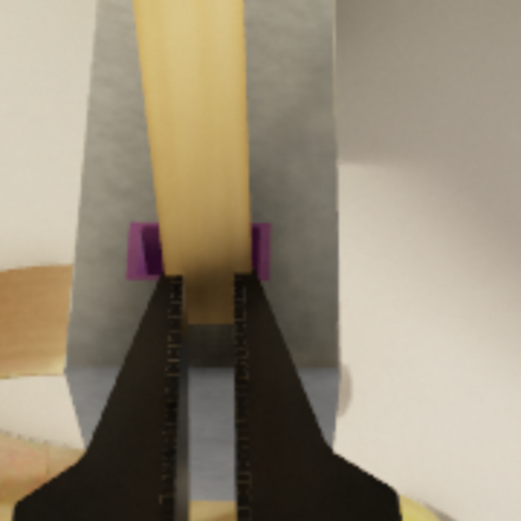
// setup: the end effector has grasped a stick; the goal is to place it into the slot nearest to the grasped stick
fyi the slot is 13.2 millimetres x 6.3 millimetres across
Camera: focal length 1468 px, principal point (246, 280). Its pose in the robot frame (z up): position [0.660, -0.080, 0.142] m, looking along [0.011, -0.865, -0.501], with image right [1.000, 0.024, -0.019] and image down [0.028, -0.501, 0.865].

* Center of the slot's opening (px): (198, 250)
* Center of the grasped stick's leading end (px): (211, 317)
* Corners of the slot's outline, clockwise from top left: (140, 226), (259, 227), (258, 276), (137, 275)
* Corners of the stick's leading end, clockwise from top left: (173, 311), (250, 309), (250, 323), (173, 325)
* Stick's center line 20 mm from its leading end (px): (203, 200)
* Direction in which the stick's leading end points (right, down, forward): [0.02, 0.57, 0.82]
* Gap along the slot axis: 0.29 cm
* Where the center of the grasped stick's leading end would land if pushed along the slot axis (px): (212, 330)

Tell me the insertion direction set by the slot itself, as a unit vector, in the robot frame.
[0.04, -1.00, 0.00]

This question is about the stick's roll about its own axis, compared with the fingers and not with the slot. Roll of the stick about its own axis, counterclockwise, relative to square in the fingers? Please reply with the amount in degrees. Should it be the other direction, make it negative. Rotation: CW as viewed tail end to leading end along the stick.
0

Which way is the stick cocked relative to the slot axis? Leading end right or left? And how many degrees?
0°

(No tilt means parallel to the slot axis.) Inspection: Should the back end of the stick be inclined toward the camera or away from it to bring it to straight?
The back end should be inclined 4° toward the camera.

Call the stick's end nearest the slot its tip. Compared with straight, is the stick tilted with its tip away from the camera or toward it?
It's tilted with its tip toward the camera.

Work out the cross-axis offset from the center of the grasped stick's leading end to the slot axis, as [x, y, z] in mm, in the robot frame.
[-1.8, -0.1, -9.9]

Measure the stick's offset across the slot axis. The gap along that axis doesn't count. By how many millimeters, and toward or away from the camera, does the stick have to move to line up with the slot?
10.0 mm away from the camera.

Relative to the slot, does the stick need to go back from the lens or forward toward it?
Back from the lens, 10.0 mm.

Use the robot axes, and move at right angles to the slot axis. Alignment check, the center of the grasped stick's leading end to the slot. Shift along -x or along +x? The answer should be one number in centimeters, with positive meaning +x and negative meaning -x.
-0.18

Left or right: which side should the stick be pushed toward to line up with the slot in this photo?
left

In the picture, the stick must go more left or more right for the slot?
More left
